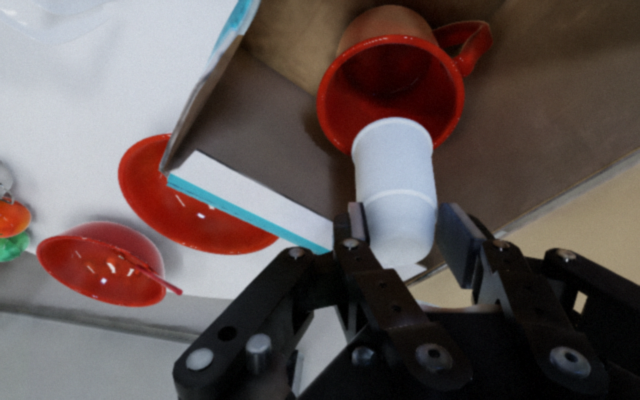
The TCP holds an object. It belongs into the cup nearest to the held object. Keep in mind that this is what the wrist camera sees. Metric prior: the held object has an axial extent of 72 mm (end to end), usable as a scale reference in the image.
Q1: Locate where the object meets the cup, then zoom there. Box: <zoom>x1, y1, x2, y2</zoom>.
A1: <zoom>240, 0, 540, 300</zoom>
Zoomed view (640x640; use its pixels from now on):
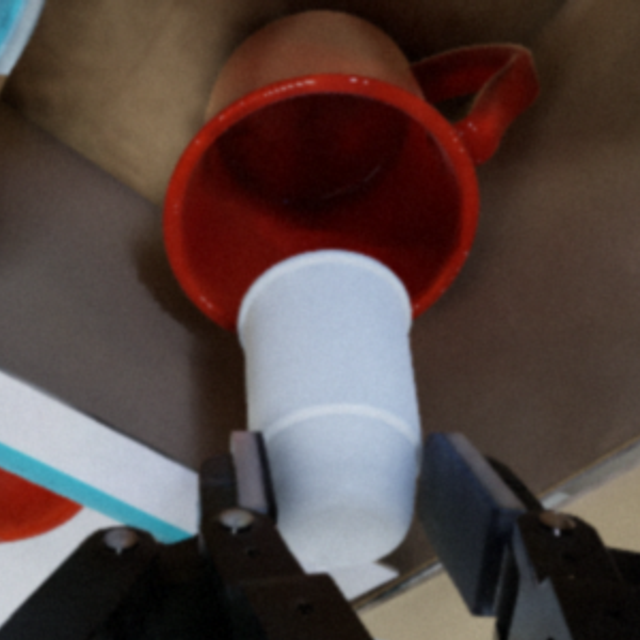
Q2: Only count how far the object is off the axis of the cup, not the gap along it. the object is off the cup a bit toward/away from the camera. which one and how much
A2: away, 7 mm
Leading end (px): [322, 318]
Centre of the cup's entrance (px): [315, 234]
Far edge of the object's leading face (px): [325, 380]
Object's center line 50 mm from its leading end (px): [334, 458]
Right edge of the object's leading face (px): [409, 311]
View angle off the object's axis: 39°
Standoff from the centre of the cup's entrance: 31 mm
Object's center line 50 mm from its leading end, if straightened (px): [329, 454]
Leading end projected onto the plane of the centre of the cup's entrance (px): [319, 255]
